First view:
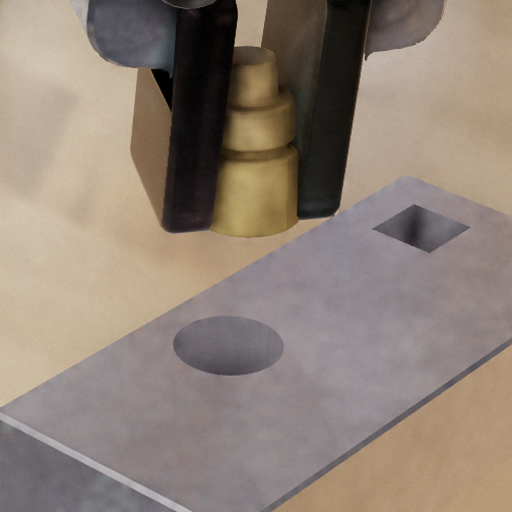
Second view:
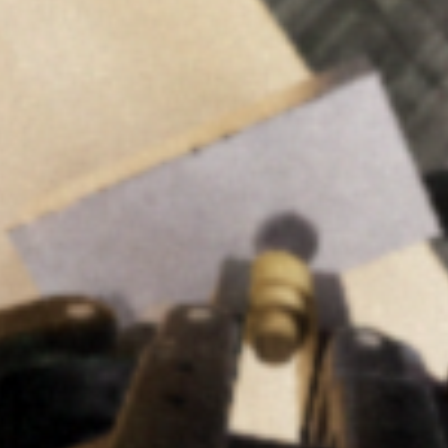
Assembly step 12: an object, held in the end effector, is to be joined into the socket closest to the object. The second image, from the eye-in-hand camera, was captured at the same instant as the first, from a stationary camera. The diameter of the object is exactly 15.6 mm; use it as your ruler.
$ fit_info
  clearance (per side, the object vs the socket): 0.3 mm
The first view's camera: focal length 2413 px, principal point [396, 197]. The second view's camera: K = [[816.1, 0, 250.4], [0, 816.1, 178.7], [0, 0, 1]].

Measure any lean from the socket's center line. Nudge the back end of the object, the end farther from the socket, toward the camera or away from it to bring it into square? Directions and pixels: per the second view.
Toward the camera
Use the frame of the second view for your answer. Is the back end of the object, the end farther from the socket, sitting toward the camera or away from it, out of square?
Away from it
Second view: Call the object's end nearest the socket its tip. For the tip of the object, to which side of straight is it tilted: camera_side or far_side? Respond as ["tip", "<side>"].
["tip", "camera_side"]
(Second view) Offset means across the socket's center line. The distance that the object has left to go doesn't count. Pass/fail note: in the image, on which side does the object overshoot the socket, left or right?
Left
